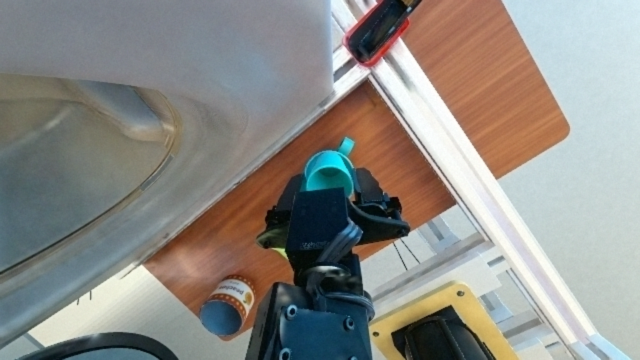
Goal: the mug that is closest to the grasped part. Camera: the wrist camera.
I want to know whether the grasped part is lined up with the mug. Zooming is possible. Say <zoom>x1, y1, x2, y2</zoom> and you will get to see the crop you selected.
<zoom>300, 100, 410, 210</zoom>
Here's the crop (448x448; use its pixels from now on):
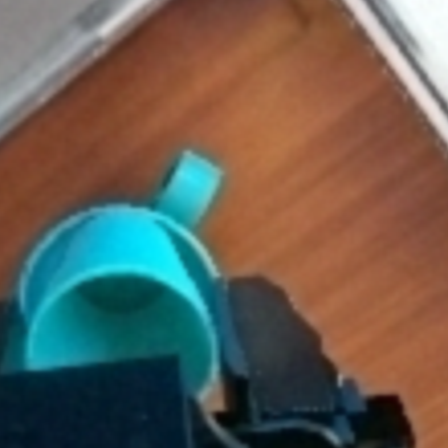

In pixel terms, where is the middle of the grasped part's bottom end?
(120, 263)

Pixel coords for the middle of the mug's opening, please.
(118, 310)

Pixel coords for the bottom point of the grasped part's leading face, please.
(120, 313)

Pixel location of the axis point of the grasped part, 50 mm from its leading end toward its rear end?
(121, 350)

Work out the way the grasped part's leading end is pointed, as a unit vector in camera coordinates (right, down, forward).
[0.04, -0.44, 0.90]

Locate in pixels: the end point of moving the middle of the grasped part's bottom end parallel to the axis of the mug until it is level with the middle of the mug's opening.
(121, 260)

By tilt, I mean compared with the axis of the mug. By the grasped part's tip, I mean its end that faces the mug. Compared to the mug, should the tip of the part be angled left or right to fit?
Right.

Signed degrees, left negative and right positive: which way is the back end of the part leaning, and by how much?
+2°

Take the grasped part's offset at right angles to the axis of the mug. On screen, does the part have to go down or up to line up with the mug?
Down

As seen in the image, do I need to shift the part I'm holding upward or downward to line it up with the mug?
downward

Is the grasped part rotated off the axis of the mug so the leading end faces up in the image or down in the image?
Up

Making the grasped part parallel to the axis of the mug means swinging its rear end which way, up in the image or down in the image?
Up
